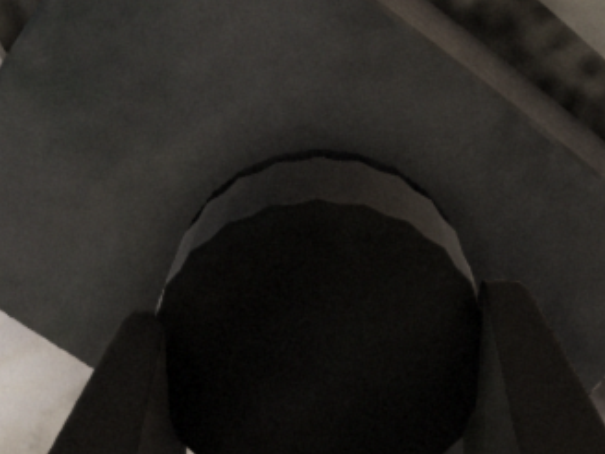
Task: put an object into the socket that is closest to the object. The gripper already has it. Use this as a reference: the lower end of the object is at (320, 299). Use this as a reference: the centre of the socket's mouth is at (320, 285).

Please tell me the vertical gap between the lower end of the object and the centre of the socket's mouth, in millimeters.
10.9
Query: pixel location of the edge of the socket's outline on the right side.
(463, 283)
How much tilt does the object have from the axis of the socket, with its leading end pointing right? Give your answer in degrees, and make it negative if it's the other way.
0
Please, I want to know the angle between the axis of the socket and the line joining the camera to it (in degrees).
26
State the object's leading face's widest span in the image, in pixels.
301
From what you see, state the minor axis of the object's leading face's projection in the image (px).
276
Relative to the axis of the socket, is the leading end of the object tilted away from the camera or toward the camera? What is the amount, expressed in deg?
4 degrees away
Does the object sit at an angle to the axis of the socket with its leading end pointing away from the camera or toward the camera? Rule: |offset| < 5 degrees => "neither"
neither
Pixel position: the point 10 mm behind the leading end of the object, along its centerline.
(320, 351)
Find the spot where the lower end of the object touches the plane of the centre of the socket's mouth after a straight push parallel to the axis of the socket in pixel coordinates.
(319, 246)
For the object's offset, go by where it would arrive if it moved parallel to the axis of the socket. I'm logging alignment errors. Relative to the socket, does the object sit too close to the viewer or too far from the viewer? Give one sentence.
It sits too close to the viewer.
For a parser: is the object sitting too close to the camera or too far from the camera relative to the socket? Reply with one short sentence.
It is too close to the camera.
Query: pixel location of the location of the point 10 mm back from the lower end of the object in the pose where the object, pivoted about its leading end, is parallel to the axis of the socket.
(321, 358)
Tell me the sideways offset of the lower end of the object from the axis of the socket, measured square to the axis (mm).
4.1
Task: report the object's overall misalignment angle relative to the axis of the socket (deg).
4
